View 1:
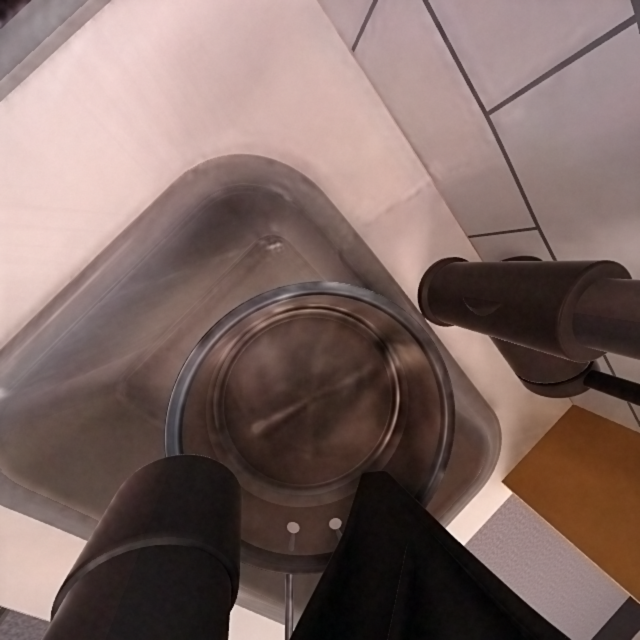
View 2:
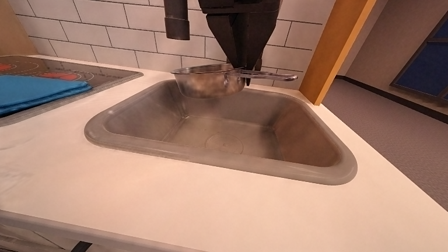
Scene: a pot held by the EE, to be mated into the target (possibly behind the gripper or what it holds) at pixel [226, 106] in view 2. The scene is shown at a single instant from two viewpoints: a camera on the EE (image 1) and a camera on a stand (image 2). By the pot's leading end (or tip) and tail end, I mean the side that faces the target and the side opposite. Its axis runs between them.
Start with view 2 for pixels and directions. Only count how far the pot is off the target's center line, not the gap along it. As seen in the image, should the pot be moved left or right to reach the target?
Right
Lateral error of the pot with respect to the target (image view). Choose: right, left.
Left
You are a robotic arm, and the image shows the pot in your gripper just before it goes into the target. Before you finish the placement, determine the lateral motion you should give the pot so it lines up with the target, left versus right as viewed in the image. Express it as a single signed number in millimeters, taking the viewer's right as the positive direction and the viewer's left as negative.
+19 mm
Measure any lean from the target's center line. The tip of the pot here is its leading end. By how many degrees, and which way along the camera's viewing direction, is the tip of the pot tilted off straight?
5° toward the camera
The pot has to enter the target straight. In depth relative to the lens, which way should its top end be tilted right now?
Toward the lens
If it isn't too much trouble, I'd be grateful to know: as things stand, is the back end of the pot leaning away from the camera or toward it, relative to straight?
Away
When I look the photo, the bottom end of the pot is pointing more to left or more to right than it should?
right
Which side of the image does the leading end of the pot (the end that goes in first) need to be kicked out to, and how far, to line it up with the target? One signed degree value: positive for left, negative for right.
10°
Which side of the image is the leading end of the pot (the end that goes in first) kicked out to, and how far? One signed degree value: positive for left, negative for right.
-10°
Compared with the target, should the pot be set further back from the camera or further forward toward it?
Further forward
